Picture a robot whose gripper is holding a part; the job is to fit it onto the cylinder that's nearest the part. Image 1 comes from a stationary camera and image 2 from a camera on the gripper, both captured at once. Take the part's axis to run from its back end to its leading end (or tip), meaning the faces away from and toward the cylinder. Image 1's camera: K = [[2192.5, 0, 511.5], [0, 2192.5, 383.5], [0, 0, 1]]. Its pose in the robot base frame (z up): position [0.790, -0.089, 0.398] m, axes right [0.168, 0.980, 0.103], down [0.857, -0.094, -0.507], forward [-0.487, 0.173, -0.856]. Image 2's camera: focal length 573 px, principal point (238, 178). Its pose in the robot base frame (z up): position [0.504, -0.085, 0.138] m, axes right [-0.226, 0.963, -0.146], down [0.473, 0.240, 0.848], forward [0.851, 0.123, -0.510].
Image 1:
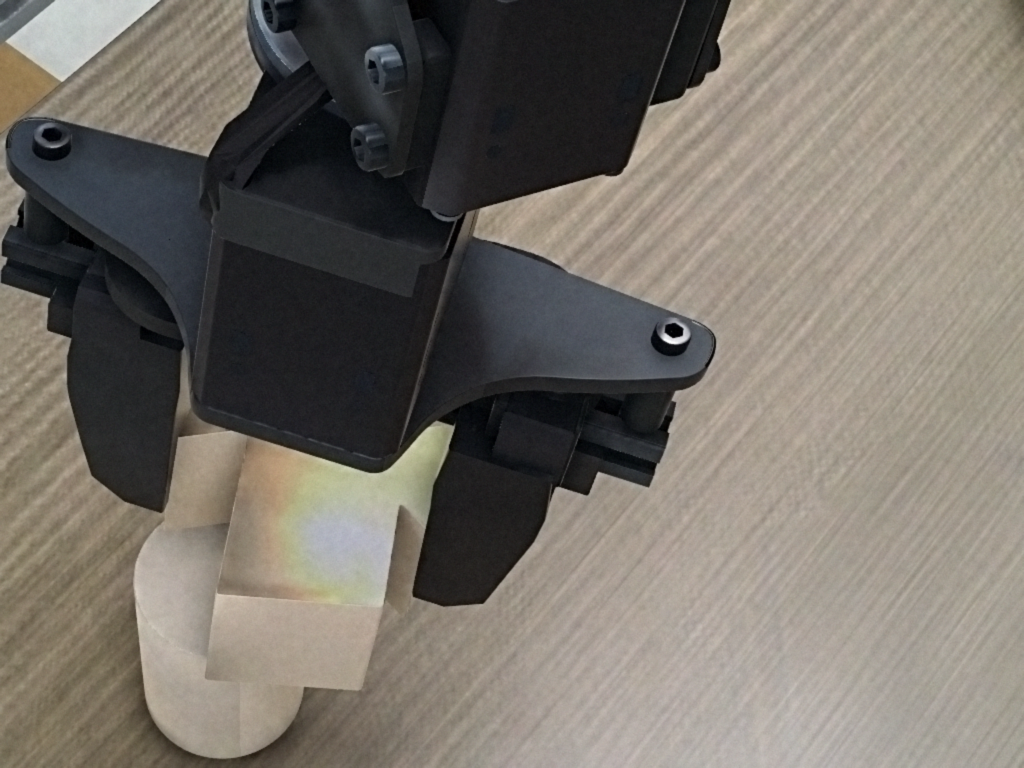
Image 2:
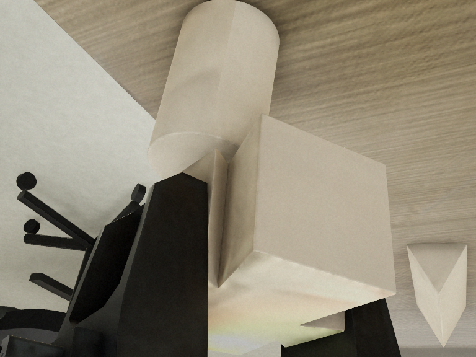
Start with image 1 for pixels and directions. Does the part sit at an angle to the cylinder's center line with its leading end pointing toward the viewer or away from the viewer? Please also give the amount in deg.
2° toward
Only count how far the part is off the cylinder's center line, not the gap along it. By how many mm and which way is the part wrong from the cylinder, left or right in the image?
14 mm right
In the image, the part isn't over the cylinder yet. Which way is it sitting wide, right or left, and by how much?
Right, 14 mm
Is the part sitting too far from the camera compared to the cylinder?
Yes
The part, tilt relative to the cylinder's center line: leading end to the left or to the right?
Left
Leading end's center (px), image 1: (303, 524)
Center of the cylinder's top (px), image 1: (221, 576)
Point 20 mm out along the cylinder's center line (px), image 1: (220, 523)
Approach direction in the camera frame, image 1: [-0.10, 0.51, 0.86]
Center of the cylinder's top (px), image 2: (203, 166)
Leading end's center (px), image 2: (255, 200)
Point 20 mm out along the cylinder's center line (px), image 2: (188, 237)
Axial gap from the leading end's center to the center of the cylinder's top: 8 mm
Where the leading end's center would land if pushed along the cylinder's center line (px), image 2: (260, 172)
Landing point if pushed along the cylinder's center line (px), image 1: (302, 546)
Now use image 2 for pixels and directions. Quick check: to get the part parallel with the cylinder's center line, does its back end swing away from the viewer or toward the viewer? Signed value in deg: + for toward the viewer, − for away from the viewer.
-1
